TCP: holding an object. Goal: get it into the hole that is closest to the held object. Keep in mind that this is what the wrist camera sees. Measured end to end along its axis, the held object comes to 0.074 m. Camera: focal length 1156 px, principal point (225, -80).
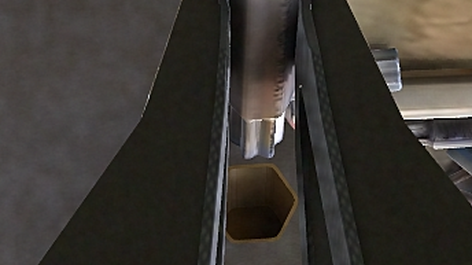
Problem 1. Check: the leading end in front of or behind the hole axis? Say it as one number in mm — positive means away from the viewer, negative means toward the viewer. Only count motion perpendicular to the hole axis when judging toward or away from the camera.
-0.1
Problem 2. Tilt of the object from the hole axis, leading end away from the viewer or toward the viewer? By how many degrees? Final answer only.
9.1 deg toward
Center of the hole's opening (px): (252, 202)
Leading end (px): (256, 140)
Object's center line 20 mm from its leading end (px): (260, 65)
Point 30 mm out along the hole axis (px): (255, 134)
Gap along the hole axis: 28.0 mm
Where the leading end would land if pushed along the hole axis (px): (254, 203)
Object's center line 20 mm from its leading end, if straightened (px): (258, 84)
